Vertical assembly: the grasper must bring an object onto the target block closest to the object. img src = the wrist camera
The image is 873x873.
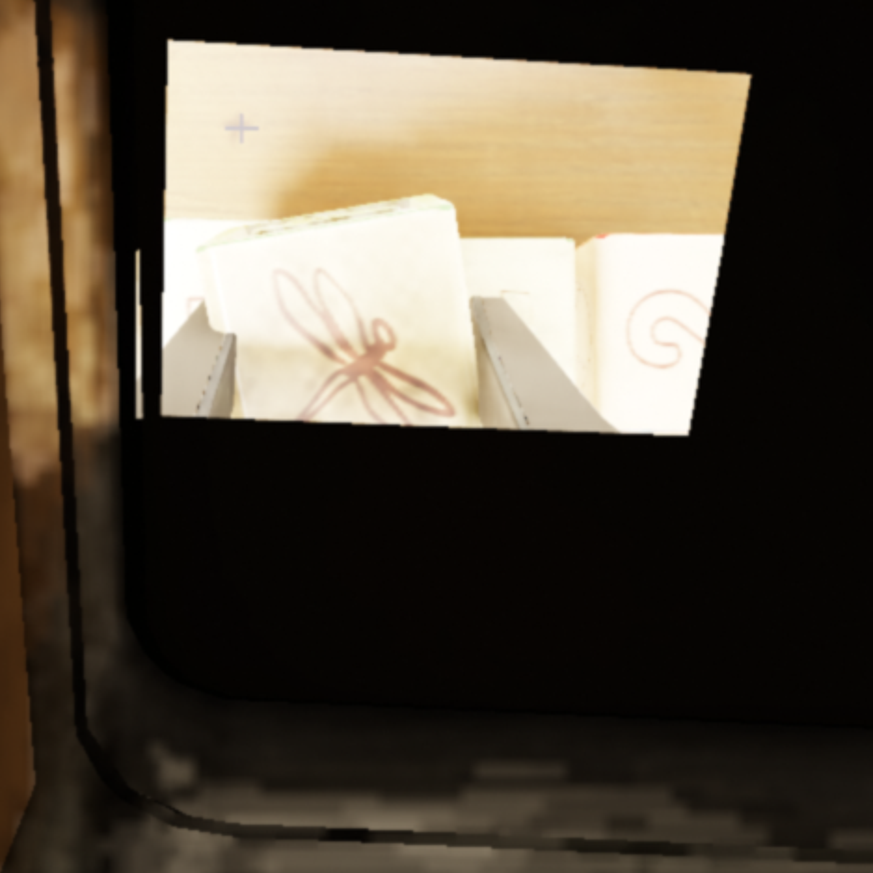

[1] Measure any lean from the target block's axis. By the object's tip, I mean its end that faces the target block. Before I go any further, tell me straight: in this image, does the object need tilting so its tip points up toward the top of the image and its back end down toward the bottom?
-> No

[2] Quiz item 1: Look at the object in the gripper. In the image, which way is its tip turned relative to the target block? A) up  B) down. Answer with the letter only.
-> A

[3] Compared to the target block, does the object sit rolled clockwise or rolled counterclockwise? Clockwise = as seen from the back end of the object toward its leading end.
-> Counterclockwise

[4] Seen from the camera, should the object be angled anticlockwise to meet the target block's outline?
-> No

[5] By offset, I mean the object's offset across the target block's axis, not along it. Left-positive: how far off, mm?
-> -13.8 mm

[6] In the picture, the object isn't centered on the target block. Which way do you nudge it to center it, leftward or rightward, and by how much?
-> Leftward, 13.8 mm

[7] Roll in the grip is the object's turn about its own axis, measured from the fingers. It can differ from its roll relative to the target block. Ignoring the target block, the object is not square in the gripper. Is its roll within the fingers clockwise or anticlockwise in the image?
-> Anticlockwise

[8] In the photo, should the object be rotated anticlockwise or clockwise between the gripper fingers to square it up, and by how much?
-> It should be rotated 12° clockwise between the fingers.

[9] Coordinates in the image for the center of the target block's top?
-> [253, 318]

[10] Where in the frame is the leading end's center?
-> [345, 314]

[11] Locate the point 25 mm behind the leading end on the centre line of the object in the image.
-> [345, 347]

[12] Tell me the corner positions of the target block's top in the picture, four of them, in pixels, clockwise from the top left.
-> [160, 215], [352, 220], [347, 421], [153, 416]

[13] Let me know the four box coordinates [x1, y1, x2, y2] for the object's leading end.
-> [225, 193, 461, 429]

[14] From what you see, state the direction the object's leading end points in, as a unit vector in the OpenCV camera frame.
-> [-0.01, -0.20, 0.98]

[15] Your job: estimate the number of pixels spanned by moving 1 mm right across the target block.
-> 6.7

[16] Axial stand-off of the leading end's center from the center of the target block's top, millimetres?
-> Can't tell exactly when looking along the axis: about 3 to 19 mm. A look from the side would settle it.

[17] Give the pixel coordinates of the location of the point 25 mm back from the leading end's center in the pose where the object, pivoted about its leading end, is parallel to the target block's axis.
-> [345, 295]

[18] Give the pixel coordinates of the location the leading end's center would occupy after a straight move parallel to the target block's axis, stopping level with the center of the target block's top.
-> [345, 317]
